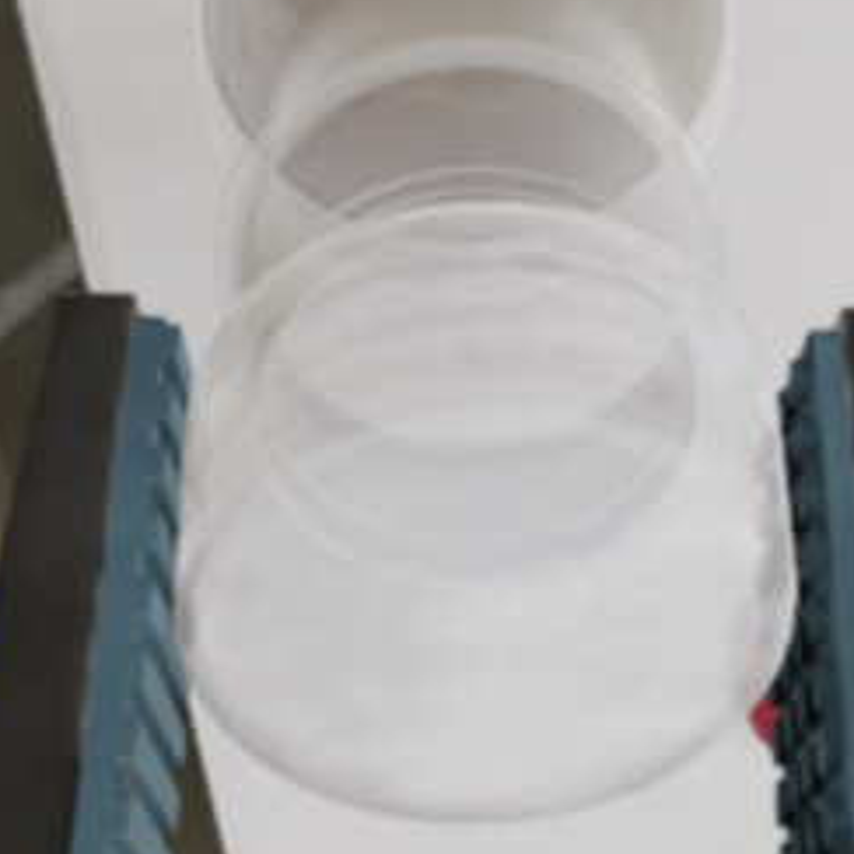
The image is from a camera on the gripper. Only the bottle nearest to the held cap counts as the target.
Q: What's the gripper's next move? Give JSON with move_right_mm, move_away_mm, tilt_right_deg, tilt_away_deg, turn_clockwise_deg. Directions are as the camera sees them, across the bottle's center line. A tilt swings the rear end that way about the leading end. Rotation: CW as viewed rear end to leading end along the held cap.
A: {"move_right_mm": -0.4, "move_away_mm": -0.6, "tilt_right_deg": 0, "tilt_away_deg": -5, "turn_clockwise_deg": 0}
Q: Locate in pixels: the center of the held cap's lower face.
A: [484, 425]
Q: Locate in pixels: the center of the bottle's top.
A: [478, 387]
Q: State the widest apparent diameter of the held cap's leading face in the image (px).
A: 586
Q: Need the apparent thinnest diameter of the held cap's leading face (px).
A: 432
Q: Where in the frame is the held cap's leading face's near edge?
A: [481, 188]
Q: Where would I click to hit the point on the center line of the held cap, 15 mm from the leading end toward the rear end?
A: [489, 582]
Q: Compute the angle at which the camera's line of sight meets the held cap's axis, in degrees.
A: 43
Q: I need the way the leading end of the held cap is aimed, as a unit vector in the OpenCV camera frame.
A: [-0.09, -0.58, 0.81]
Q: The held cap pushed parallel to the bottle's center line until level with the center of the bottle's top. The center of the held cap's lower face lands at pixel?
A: [484, 394]
